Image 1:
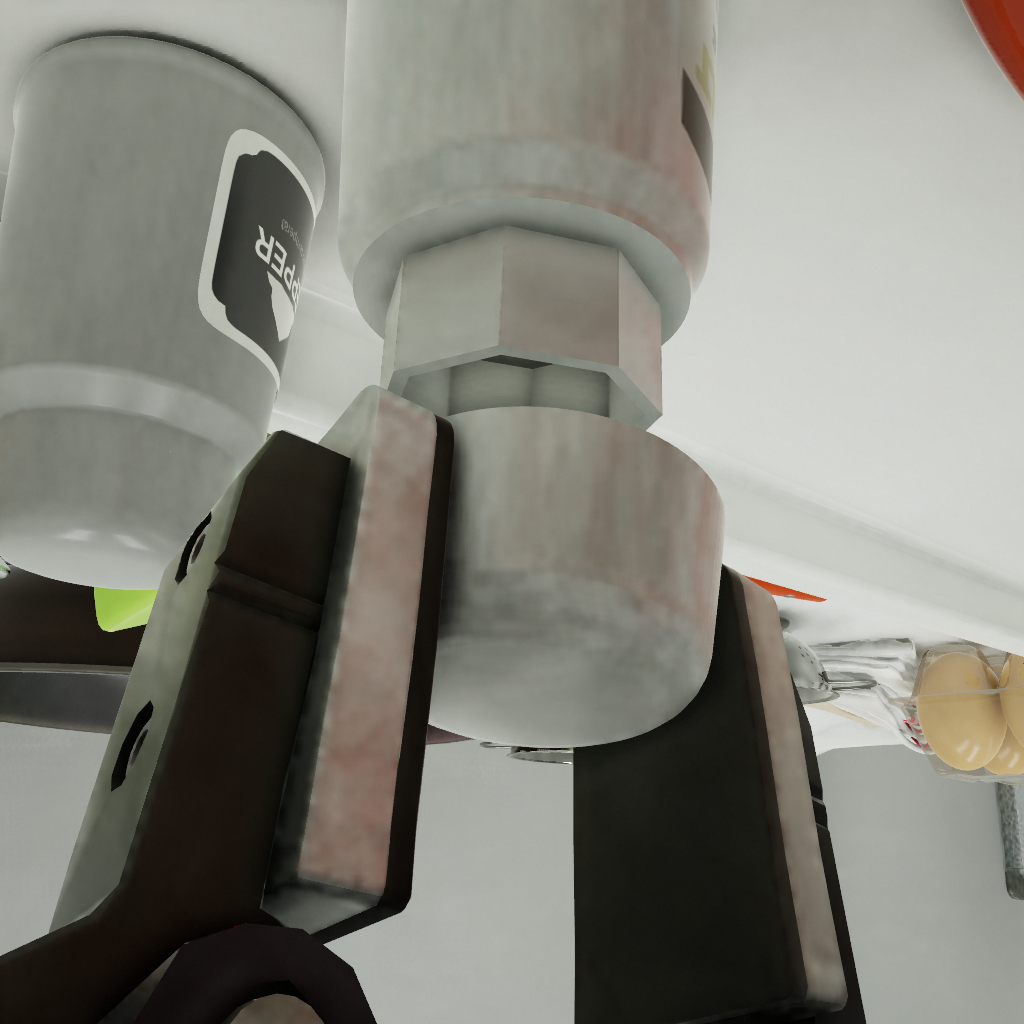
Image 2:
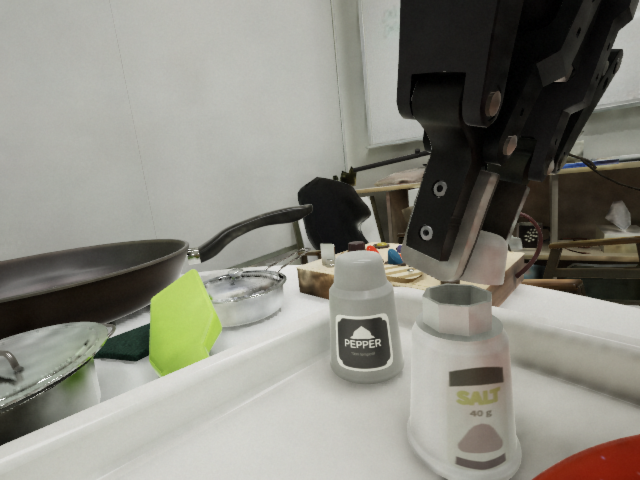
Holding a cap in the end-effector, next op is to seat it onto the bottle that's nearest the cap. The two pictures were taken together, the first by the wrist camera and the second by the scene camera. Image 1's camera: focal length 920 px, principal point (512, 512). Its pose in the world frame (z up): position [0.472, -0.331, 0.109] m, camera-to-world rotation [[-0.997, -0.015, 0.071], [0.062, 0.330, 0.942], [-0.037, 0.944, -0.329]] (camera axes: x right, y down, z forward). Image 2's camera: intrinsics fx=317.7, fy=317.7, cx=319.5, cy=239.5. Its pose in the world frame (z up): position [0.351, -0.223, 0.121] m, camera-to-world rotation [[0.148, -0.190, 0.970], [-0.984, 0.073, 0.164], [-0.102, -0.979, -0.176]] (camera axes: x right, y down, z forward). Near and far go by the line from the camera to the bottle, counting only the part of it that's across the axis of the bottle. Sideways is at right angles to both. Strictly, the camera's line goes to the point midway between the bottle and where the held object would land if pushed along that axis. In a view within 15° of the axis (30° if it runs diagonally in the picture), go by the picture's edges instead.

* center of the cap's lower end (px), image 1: (539, 526)
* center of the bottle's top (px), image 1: (516, 417)
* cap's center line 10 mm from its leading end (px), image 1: (531, 627)
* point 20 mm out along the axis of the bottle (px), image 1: (508, 630)
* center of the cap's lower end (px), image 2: (456, 270)
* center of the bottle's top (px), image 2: (456, 294)
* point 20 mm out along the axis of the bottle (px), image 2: (455, 244)
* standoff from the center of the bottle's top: 10.5 mm
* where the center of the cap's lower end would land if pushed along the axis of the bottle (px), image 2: (457, 296)
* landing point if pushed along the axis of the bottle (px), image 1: (543, 418)
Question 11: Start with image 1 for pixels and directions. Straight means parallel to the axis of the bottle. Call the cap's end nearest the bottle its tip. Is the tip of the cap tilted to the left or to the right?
The tip is tilted to the right.
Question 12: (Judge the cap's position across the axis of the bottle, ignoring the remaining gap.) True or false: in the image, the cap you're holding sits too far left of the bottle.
False
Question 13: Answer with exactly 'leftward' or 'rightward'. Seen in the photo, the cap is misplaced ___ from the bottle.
rightward
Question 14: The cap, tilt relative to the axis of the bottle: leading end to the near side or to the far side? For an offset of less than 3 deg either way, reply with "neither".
far side
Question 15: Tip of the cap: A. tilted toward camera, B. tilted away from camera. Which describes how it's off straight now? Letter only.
B
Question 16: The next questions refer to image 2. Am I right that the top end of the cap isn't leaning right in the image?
No
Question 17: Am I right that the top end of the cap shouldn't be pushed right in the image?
Yes
